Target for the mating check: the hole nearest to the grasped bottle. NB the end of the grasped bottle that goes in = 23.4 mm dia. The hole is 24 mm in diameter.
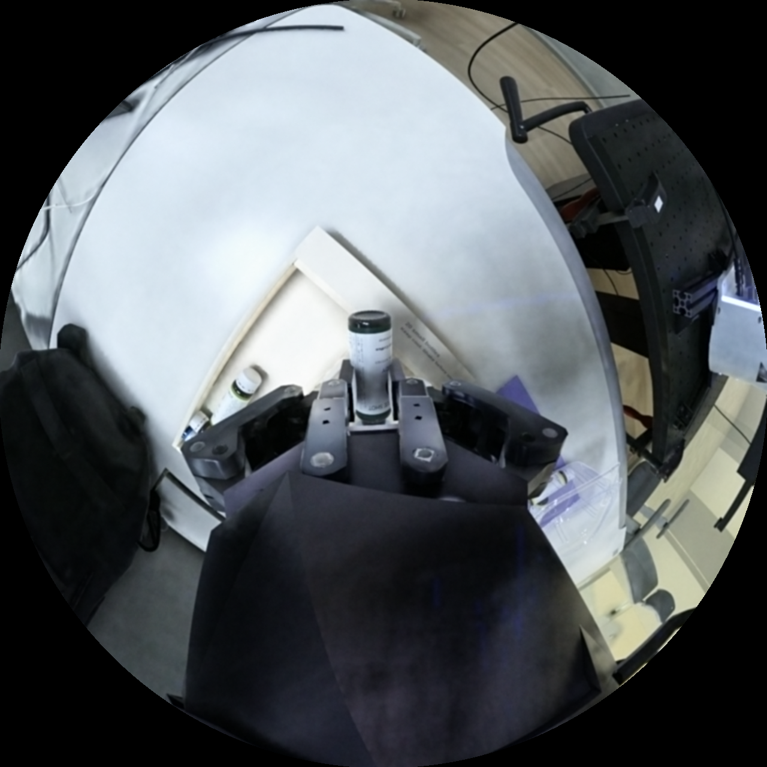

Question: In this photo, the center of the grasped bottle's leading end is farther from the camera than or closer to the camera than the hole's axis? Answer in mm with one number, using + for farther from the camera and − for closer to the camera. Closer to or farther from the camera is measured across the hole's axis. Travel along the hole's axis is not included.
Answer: -1.5

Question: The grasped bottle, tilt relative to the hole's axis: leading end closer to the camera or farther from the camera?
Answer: Farther

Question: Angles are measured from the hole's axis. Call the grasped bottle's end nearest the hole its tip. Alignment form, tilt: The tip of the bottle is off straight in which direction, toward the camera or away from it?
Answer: The tip is off straight by 7° away from the camera.

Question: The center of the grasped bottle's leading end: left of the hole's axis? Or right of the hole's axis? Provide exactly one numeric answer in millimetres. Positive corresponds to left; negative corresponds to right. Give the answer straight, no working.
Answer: -0.3
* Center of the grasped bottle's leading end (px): [373, 420]
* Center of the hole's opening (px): [373, 425]
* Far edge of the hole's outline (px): [373, 416]
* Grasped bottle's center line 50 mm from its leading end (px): [370, 349]
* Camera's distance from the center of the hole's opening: 17.7 cm
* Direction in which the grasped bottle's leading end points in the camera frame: [0.02, 0.87, 0.49]
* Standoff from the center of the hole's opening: 4.6 mm
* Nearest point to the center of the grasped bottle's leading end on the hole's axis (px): [373, 419]
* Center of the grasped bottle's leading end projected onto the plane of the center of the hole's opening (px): [373, 426]
